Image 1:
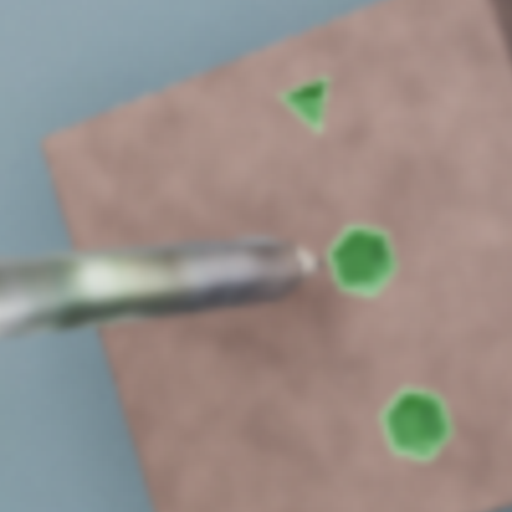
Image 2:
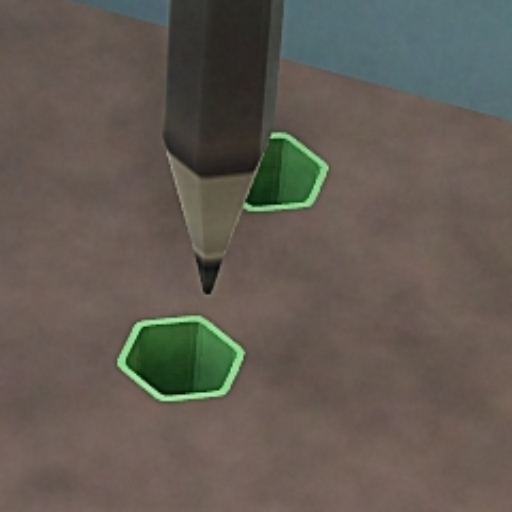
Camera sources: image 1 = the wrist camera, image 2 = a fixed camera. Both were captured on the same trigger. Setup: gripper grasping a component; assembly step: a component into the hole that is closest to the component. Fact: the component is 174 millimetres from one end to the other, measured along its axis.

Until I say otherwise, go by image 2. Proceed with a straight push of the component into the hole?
No. Move the component 1.4 mm left and 1.1 mm away from the camera. Then guide it straight in.
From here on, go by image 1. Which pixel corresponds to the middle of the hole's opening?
(362, 260)
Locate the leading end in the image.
(322, 262)
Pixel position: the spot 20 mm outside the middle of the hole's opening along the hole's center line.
(295, 269)
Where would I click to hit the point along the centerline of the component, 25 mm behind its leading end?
(234, 272)
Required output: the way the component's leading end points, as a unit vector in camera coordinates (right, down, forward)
[0.40, 0.10, 0.91]
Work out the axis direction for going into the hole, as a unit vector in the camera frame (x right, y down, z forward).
[0.40, 0.09, 0.91]
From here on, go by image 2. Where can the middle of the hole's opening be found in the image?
(181, 358)
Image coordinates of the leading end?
(207, 291)
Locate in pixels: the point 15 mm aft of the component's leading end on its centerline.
(218, 129)
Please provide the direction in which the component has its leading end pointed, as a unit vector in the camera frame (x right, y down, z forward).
[-0.16, 0.66, 0.73]
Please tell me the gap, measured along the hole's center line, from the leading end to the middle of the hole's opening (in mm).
7.8
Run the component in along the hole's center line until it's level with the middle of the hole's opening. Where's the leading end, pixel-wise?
(201, 371)
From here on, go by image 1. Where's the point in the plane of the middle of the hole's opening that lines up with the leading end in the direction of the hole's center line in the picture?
(348, 259)
